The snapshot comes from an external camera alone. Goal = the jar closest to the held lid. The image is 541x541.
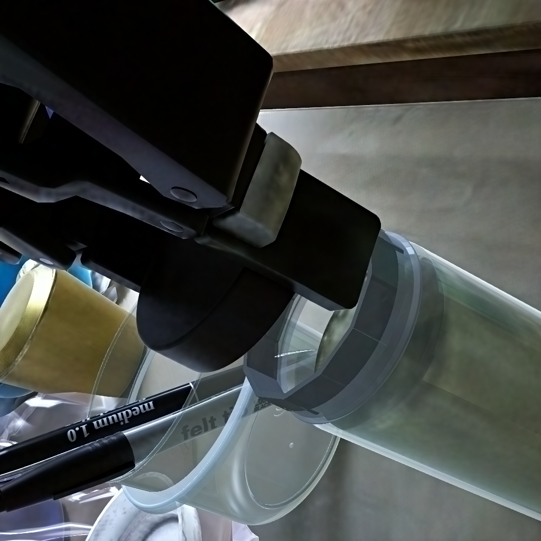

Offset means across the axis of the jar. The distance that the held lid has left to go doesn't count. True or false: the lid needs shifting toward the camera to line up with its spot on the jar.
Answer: True
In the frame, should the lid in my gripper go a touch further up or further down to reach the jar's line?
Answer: down
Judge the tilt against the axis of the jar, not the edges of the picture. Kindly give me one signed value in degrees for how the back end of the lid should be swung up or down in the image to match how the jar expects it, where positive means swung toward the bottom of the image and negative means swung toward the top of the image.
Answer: +2.4°
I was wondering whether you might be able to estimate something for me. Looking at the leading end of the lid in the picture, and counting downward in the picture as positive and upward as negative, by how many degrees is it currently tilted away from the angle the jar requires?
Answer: +2.4°
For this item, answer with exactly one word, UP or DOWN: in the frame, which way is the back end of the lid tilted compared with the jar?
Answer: UP
